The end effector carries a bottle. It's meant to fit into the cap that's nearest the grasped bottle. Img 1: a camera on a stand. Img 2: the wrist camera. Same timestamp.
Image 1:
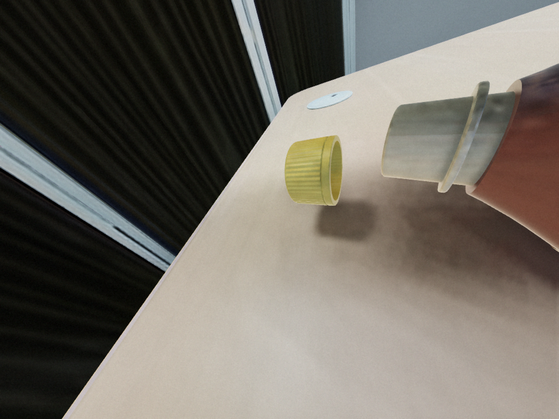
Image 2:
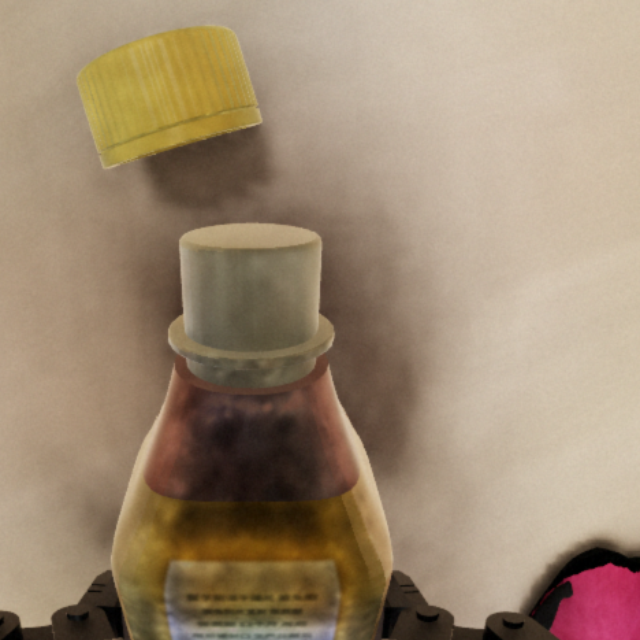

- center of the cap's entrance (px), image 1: (337, 171)
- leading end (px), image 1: (390, 143)
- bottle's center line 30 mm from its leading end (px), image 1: (515, 143)
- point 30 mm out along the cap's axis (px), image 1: (424, 167)
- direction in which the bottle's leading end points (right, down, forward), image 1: [-0.75, -0.25, 0.61]
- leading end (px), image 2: (250, 234)
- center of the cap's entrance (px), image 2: (182, 144)
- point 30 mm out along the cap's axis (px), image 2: (225, 288)
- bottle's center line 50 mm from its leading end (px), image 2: (251, 461)
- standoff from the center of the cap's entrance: 19 mm
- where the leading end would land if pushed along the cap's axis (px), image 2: (221, 132)
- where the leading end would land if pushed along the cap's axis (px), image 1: (338, 148)
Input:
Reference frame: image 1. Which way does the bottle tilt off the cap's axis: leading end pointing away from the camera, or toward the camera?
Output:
away
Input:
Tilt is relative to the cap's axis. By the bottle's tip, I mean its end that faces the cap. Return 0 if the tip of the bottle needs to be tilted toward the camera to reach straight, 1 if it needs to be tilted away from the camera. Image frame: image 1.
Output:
0
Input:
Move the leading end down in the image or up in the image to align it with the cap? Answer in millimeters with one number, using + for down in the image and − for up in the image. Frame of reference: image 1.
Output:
10
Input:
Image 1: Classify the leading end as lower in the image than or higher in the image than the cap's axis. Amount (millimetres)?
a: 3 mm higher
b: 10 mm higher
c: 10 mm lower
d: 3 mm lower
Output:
b
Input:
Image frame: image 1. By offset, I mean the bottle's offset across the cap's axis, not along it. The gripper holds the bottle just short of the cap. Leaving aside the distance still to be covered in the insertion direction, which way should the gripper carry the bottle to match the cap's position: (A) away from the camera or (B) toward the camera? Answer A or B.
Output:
B
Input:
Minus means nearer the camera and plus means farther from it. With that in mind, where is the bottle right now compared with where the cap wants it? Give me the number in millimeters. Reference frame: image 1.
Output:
+4 mm
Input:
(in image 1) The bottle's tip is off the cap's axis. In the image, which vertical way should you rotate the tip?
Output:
Down
